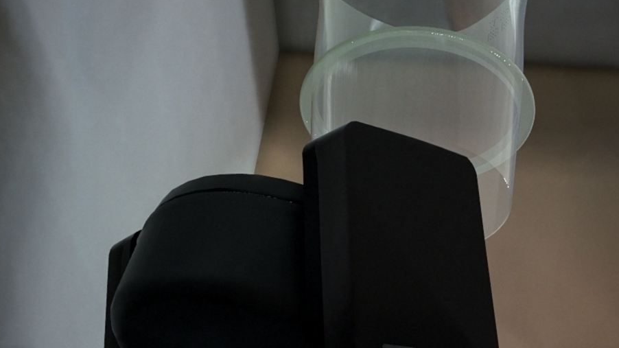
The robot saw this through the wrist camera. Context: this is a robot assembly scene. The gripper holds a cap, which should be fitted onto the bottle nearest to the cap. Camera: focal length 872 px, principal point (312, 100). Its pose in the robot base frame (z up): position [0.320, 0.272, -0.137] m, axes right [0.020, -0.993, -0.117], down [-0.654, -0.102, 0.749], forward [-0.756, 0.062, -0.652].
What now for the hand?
Tilt the cap's back end 10.8° to the right, pivoting on its leading end. Shift the cap 15.3 mm to the right and 9.0 mm further from the camera. Then push it straight on.
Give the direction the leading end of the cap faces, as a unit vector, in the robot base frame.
[-0.03, -0.19, -0.98]
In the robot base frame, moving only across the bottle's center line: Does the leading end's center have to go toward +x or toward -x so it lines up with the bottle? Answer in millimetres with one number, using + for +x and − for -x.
-9.0
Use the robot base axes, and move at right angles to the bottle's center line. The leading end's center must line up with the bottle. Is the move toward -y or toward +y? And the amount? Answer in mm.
-y, 15.3 mm
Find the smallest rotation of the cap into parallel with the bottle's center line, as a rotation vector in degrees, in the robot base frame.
[11, -2, 0]
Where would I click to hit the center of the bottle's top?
(408, 203)
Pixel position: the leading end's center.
(293, 270)
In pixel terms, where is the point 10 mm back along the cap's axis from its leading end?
(268, 336)
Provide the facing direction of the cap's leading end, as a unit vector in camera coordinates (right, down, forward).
[0.30, -0.70, 0.65]
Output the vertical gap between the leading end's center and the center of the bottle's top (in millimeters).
18.8 mm
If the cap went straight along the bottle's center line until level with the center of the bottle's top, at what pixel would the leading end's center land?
(310, 157)
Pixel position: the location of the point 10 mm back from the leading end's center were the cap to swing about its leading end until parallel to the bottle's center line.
(282, 341)
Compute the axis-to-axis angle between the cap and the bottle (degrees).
10.9°
